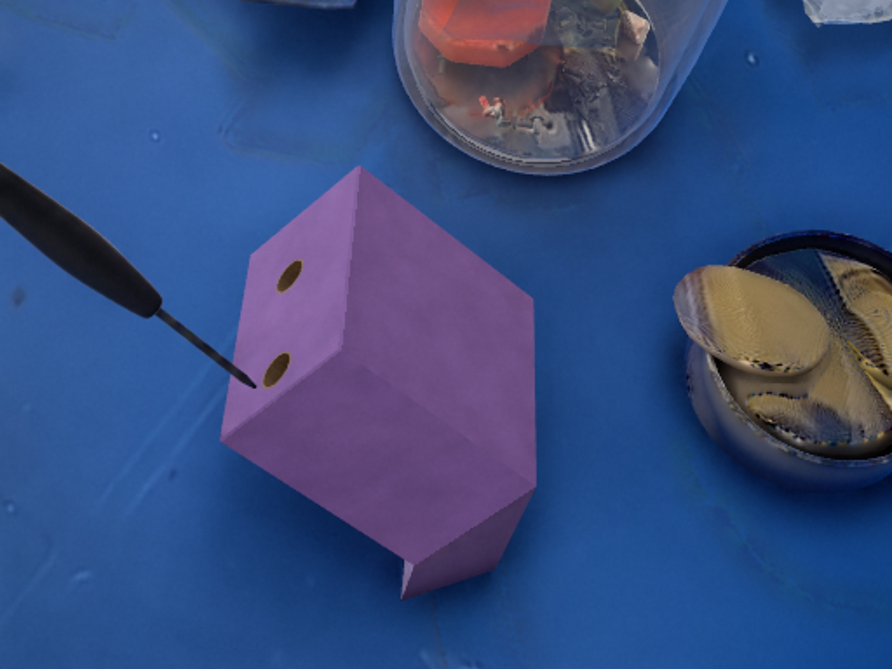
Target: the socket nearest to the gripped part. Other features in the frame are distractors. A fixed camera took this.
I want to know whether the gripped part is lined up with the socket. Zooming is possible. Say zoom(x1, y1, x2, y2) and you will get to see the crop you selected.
zoom(140, 230, 380, 470)
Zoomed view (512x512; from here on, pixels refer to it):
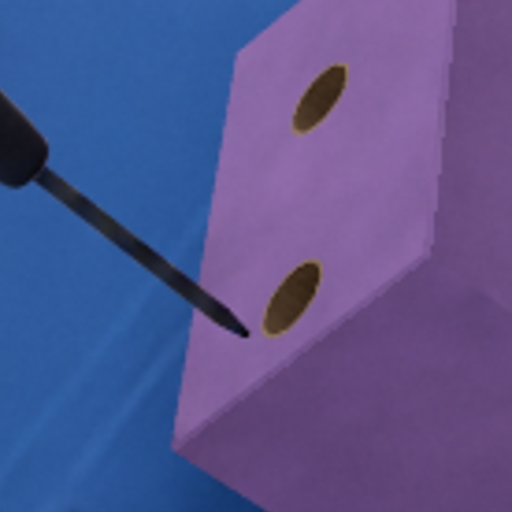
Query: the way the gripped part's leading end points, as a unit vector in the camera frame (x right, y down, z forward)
[0.69, 0.59, 0.42]
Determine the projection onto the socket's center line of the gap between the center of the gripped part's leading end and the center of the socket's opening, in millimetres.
4 mm
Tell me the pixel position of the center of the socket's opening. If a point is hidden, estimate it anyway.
[292, 298]
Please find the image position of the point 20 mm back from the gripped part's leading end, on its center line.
[78, 203]
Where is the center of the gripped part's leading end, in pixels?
[248, 336]
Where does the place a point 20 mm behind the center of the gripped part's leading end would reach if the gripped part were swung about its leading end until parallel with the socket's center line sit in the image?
[71, 218]
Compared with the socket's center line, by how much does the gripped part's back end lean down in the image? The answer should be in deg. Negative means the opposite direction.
-4
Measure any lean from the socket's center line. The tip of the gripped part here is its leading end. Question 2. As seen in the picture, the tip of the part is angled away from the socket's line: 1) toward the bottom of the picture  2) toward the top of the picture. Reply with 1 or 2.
1
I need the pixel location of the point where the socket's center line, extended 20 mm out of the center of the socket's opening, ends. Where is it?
[119, 181]
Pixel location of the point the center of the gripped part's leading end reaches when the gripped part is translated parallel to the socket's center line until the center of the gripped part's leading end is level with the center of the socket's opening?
[280, 358]
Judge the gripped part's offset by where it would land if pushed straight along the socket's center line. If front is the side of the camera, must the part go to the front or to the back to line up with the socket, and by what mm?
To the back, 5 mm.
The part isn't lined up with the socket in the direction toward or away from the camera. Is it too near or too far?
Too near
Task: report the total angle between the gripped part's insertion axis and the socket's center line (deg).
5°
